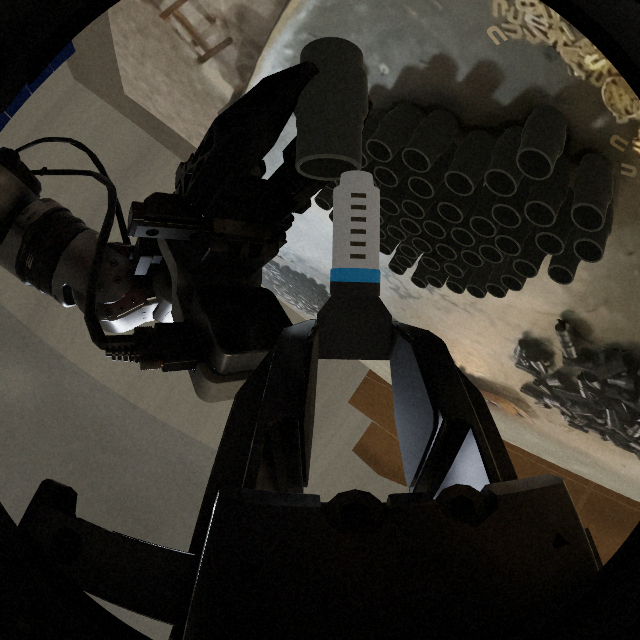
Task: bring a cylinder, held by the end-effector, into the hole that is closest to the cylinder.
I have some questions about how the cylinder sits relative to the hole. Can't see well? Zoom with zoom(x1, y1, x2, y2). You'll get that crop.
zoom(250, 80, 490, 320)
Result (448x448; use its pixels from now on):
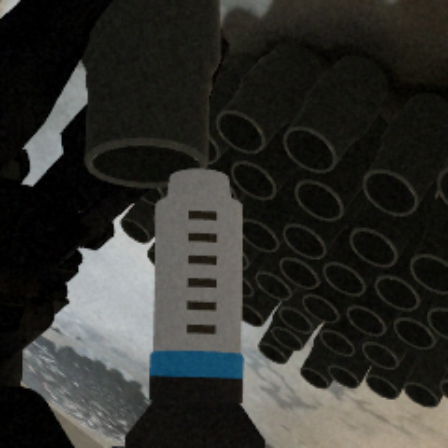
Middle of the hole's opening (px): [146, 167]
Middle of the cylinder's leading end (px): [199, 178]
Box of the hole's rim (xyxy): [91, 145, 199, 186]
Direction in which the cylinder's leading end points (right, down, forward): [0.02, -0.99, -0.12]
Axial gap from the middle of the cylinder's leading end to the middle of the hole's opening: 2 mm
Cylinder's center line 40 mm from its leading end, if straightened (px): [194, 413]
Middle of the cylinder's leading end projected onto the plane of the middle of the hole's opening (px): [199, 168]
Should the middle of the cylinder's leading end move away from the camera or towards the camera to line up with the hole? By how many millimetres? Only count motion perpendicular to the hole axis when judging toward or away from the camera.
0 mm
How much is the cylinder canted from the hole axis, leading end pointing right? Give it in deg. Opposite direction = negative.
-0.5
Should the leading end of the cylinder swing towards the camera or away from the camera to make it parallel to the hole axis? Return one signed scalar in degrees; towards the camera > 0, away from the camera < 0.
-3.7
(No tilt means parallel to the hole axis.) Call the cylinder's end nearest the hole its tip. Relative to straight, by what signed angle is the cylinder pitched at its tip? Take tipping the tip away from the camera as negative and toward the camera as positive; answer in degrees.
+3.7°
